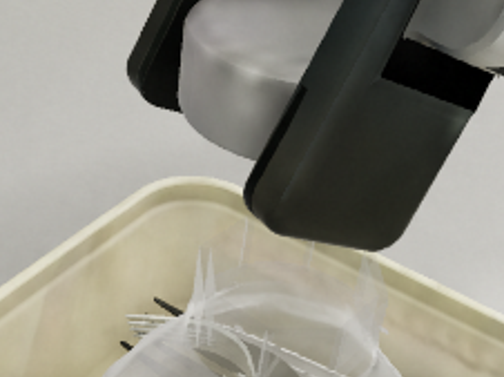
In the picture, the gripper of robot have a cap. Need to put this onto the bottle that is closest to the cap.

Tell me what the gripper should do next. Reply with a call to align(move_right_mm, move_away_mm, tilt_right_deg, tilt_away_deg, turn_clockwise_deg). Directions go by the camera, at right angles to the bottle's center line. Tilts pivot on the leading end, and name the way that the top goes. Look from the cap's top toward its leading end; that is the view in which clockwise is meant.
align(3.9, -16.9, 1, -3, 0)
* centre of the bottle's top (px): (294, 272)
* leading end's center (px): (292, 113)
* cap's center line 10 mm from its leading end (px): (303, 43)
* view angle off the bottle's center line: 50°
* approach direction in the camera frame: [-0.21, 0.82, 0.54]
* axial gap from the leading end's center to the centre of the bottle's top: 12 mm
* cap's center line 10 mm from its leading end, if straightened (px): (304, 46)
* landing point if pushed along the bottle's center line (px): (279, 188)
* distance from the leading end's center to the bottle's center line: 17 mm
